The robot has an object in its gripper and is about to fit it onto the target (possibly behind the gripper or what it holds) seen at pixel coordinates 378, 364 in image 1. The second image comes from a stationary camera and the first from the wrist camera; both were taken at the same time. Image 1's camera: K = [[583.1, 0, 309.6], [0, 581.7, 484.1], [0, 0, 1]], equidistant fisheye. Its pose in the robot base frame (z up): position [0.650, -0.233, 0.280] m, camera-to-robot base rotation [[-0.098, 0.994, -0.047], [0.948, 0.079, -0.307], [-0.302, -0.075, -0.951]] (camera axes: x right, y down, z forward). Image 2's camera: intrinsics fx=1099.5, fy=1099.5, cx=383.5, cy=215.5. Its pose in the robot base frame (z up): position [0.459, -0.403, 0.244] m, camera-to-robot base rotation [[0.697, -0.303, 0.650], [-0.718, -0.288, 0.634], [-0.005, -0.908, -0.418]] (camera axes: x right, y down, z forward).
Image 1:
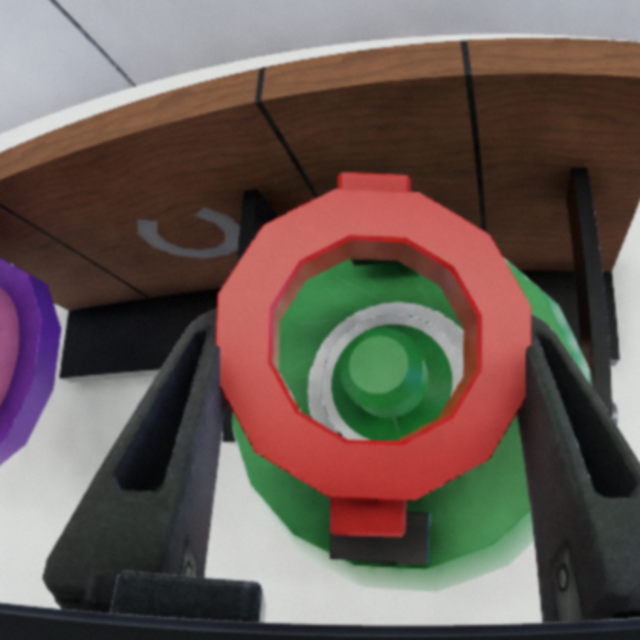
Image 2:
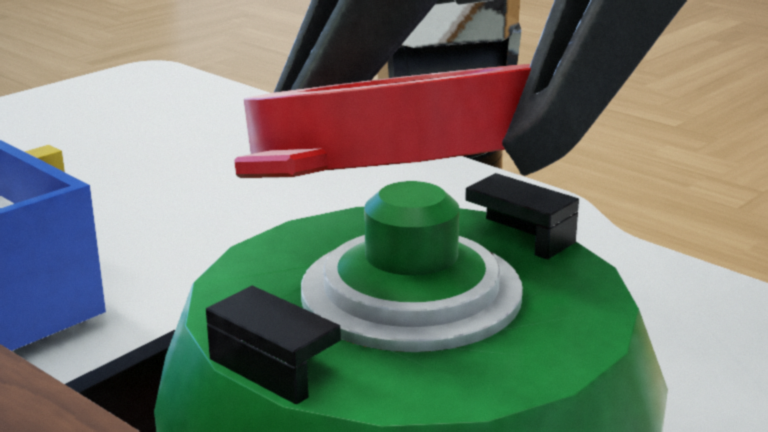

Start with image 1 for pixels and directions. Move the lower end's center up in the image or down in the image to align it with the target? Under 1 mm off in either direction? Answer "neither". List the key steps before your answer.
Lower end at [372, 348], target at [378, 364]
Gap along the axis ≈ 10.3 mm
Pushed straight on, it lands at [381, 361]
Its miss has a component of 2.5 px up in the image
Scale that way ≈ 4.12 px/mm
Offset = 2.5 / 4.12 = 0.6 mm
Final answer: neither

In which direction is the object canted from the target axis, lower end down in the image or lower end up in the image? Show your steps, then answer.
Lower end at [372, 348]
10 mm back along its center line: [375, 340]
If it were straight, that would be at [361, 333]
The difference has a component of 7.3 px down in the image
At about 4.73 px/mm, that's 7.3 / 4.73 = 1.5 mm
Its tail end leans asin(1.5 / 10) = 9° that way, so its lower end points up in the image
Final answer: Up

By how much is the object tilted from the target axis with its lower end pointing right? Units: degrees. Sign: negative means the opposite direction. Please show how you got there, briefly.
Lower end at [372, 348]
10 mm back along its center line: [375, 340]
If it were straight, that would be at [361, 333]
The difference has a component of 12.9 px right
At about 4.96 px/mm, that's 12.9 / 4.96 = 2.6 mm
Its tail end leans asin(2.6 / 10) = 15° that way, so its lower end points left
Final answer: -15

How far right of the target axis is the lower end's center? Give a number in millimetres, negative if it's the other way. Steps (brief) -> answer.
Lower end at [372, 348], target at [378, 364]
Gap along the axis ≈ 10.3 mm
Pushed straight on, it lands at [381, 361]
Its miss has a component of 2.3 px right
Scale that way ≈ 4.26 px/mm
Offset = 2.3 / 4.26 = 0.5 mm
Final answer: 0.5
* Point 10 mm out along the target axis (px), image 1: [369, 351]
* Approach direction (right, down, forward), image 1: [0.30, 0.07, 0.95]
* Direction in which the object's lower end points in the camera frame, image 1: [0.04, -0.08, 1.00]
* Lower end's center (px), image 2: [407, 148]
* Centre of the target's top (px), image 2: [411, 193]
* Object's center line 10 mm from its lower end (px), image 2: [402, 99]
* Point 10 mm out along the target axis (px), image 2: [411, 149]
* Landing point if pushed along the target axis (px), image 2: [407, 194]
